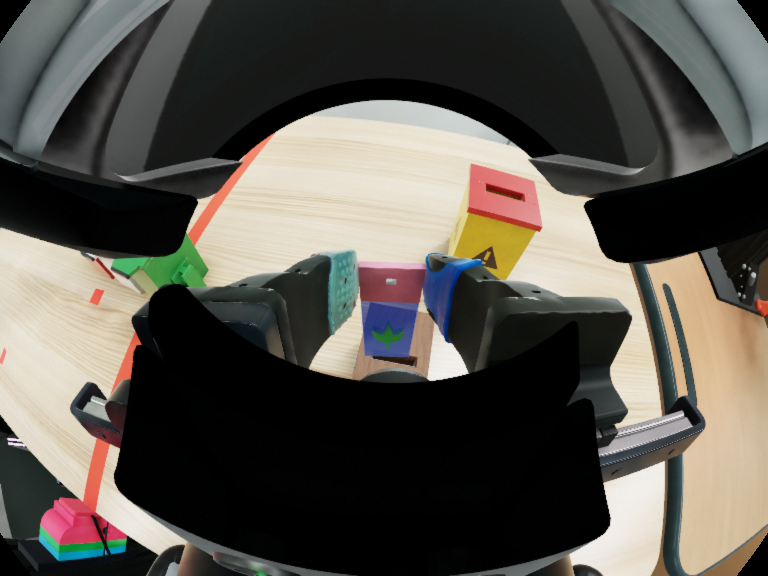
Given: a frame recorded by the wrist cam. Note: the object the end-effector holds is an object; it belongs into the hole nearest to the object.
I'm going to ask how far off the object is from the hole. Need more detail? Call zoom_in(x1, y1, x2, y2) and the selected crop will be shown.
zoom_in(320, 250, 520, 450)
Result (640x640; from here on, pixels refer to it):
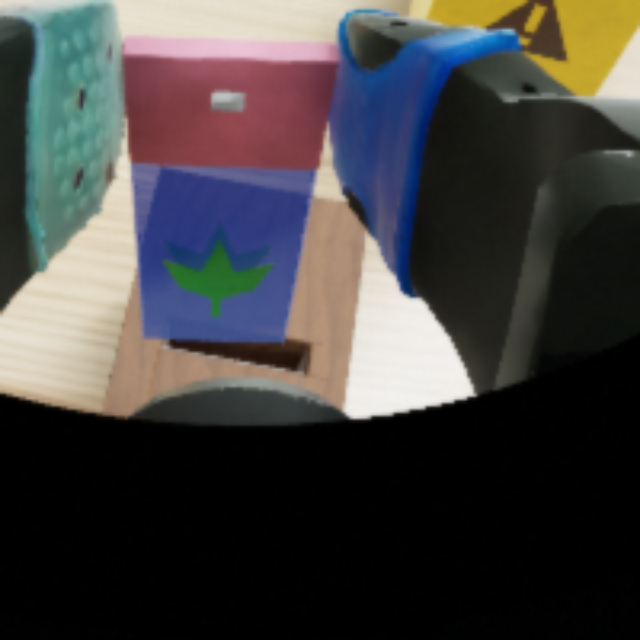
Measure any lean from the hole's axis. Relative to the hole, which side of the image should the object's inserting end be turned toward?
Left
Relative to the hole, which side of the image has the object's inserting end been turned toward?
Right
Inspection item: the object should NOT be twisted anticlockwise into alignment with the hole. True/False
True
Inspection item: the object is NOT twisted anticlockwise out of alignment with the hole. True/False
False
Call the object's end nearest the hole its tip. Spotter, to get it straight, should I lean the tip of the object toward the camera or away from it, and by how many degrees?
Away from the camera, 6°
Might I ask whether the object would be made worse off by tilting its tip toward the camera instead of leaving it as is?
Yes
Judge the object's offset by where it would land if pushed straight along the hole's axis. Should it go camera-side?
No.
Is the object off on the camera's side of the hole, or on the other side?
the camera's side
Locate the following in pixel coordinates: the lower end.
(213, 333)
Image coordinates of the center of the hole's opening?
(236, 345)
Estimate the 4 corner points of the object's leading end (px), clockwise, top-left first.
(143, 323), (284, 327), (284, 343), (142, 338)
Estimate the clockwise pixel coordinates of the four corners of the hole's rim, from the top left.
(167, 317), (310, 344), (306, 374), (161, 346)
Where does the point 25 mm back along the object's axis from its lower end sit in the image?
(218, 264)
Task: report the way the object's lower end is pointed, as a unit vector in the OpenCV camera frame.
[-0.02, 0.62, 0.78]
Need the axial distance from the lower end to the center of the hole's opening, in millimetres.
16
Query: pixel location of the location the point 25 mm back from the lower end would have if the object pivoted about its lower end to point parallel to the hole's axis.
(224, 279)
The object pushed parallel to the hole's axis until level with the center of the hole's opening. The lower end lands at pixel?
(208, 361)
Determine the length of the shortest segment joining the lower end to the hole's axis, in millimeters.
7
